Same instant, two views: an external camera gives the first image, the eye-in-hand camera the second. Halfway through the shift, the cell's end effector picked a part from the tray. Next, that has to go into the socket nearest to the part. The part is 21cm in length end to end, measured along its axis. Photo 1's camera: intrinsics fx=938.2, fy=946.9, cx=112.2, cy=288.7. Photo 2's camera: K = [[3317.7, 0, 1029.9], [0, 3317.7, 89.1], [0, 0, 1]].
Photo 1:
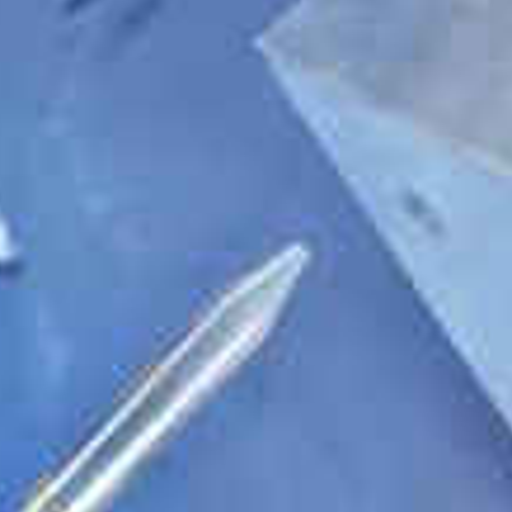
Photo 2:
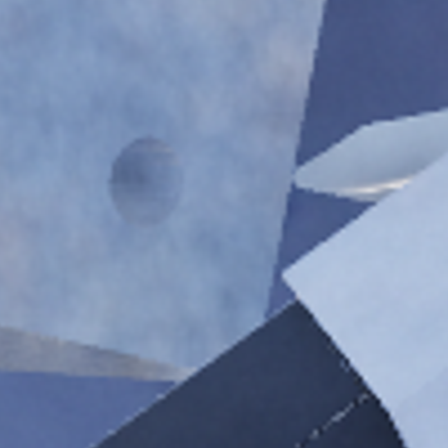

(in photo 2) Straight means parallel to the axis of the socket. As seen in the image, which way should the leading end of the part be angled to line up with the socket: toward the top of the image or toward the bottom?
top
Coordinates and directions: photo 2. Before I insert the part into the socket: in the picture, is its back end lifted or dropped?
Lifted
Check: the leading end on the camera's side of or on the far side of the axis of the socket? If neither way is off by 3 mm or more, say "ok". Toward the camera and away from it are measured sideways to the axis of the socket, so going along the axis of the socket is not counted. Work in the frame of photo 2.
far side
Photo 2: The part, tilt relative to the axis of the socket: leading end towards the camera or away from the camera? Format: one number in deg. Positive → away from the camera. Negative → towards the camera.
-3
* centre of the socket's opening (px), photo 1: (413,205)
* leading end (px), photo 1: (303,247)
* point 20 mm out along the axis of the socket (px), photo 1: (225,374)
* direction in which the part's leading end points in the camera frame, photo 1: [0.67, -0.72, -0.16]
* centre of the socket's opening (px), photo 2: (146,182)
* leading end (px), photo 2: (300,177)
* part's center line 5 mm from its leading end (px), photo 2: (347,170)
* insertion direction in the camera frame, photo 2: [-0.80, 0.01, 0.60]
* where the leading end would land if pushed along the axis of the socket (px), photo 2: (232,177)
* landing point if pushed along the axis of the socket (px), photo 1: (369,187)
